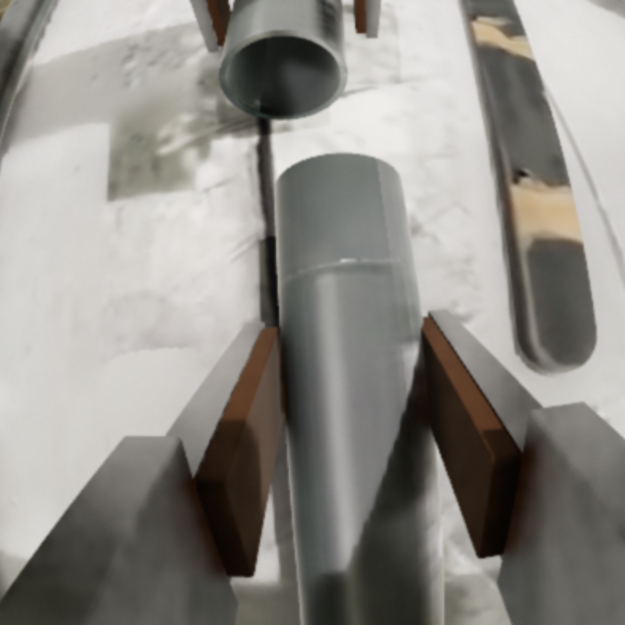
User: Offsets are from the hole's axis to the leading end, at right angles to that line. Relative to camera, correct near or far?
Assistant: Far
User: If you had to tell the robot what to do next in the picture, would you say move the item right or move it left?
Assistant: I'd say move it left.
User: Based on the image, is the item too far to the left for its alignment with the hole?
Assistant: No
